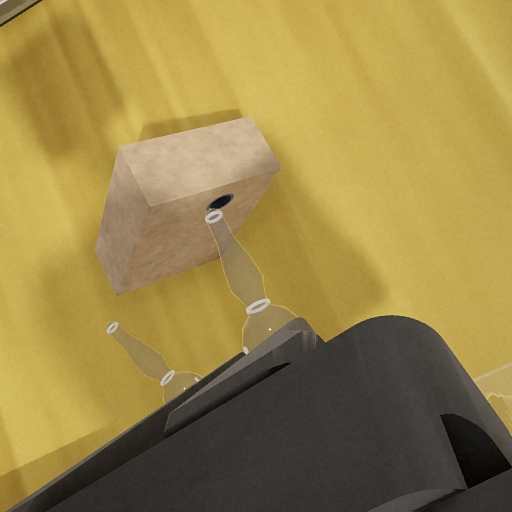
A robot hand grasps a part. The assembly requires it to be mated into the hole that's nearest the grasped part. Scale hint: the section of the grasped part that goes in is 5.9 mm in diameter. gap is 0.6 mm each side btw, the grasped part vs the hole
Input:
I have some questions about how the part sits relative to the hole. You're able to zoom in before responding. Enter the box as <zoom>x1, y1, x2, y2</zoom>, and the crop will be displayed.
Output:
<zoom>150, 170, 280, 300</zoom>
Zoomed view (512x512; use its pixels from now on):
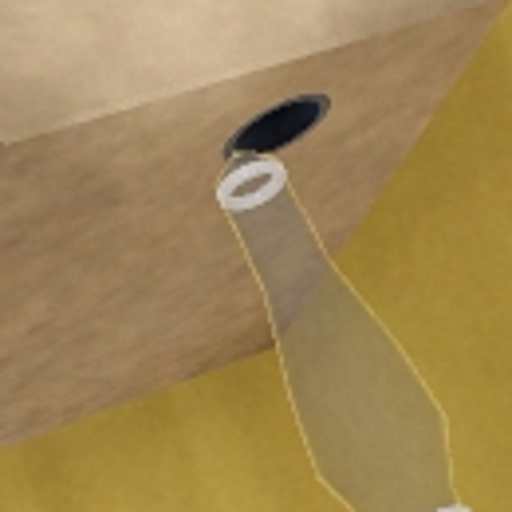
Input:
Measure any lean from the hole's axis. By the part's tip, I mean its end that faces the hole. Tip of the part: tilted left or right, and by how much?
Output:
Right by 2°
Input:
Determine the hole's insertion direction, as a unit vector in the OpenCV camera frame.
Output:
[-0.47, -0.85, 0.24]
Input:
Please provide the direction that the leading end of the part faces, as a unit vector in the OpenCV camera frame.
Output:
[-0.43, -0.82, 0.38]
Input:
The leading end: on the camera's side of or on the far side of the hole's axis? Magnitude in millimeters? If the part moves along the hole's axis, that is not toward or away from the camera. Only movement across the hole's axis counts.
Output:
camera's side, 3.0 mm
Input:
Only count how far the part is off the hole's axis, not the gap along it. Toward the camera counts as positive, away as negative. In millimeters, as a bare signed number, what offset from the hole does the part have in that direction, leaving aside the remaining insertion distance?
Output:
3.0
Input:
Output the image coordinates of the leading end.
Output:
(235, 151)
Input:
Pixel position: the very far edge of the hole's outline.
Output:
(284, 144)
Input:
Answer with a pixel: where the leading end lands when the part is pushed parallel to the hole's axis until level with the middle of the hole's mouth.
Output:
(227, 138)
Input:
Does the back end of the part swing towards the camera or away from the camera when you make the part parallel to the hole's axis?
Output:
away
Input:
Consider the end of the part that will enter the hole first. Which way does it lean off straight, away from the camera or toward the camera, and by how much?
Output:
Away from the camera, 8°
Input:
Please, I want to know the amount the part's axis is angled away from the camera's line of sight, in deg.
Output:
61°
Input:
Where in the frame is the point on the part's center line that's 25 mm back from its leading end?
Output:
(382, 447)
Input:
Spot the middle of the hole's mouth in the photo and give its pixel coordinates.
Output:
(277, 128)
